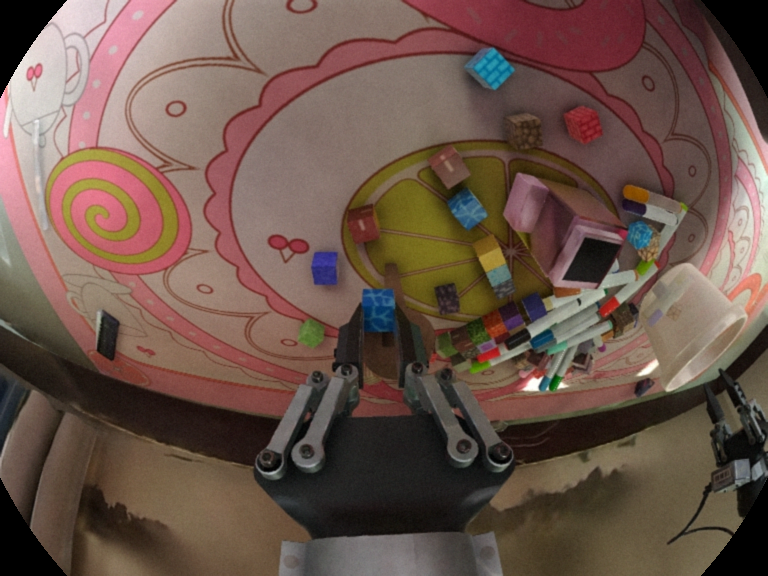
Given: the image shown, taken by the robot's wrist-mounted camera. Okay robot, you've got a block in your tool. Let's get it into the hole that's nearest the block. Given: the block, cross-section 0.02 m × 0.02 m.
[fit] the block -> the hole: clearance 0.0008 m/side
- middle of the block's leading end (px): x=378, y=322
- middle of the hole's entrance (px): x=397, y=333
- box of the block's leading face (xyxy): [362, 313, 394, 332]
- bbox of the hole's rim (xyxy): [381, 321, 415, 347]
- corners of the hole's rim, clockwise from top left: x=381, y=322, x=411, y=321, x=415, y=346, x=382, y=347
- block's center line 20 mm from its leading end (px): x=378, y=296
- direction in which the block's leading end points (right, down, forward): [-0.02, 0.85, 0.53]
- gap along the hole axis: 9.6 mm
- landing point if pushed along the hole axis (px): x=377, y=331
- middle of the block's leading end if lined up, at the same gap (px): x=398, y=324
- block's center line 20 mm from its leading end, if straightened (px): x=378, y=300
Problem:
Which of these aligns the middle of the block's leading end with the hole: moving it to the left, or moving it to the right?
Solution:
right
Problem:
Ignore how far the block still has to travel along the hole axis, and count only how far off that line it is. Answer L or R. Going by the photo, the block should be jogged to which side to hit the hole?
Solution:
R
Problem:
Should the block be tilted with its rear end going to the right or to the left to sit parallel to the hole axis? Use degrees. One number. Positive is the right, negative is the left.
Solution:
+1
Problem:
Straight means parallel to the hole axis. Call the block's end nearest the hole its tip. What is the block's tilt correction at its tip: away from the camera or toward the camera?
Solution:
The tip needs 11° away from the camera.
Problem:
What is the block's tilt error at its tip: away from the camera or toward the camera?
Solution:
The tip is off by 11° toward the camera.
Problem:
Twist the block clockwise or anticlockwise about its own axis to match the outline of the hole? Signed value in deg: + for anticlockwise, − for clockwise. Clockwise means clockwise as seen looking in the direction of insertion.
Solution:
+1
